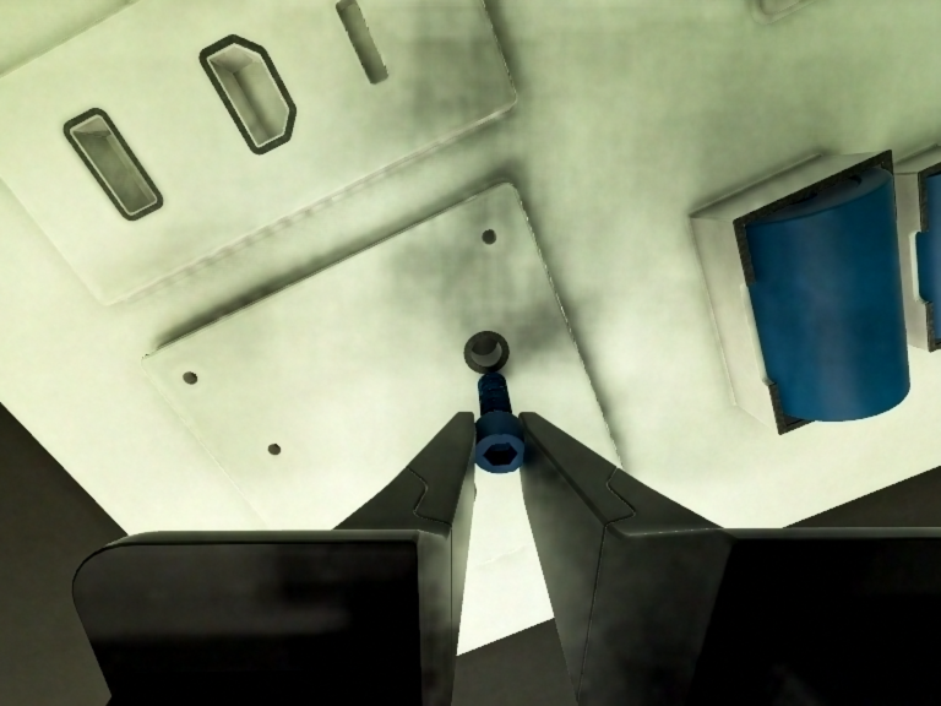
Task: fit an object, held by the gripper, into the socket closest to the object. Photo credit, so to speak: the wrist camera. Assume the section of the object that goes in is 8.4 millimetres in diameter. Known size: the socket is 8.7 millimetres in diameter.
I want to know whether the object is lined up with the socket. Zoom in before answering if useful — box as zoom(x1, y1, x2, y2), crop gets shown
zoom(420, 320, 570, 470)
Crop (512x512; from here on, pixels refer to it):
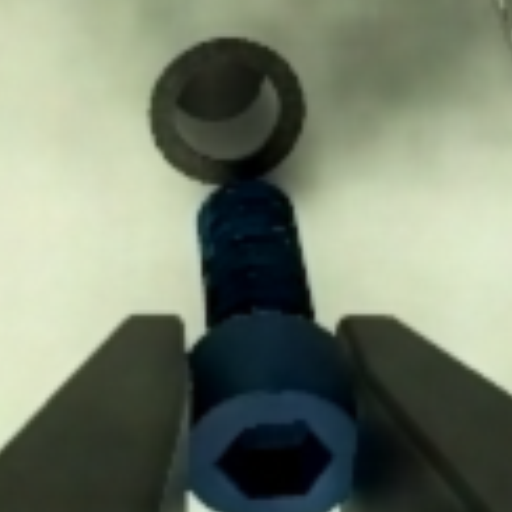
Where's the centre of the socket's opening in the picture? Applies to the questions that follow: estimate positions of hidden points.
(227, 113)
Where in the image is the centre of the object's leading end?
(245, 217)
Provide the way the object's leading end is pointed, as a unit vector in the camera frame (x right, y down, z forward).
[-0.02, -0.50, 0.87]
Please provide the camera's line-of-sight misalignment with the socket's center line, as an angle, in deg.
21.0°
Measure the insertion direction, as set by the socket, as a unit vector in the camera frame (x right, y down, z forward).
[-0.08, -0.34, 0.94]
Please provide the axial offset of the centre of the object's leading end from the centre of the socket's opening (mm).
2.1 mm
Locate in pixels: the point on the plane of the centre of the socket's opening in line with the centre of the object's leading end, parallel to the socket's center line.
(242, 207)
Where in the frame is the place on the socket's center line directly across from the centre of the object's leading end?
(230, 122)
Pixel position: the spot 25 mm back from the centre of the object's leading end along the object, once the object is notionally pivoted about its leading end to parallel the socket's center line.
(290, 367)
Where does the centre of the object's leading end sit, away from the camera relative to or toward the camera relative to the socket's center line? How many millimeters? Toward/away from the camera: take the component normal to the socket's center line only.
Away, 8.6 mm
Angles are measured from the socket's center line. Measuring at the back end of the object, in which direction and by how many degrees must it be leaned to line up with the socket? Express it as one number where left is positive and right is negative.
-5.9°
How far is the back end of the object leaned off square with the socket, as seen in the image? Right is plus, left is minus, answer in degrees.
-5.9°
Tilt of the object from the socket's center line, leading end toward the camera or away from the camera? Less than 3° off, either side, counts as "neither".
Toward
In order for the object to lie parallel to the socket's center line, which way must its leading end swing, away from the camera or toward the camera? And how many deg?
Away, 8.7°
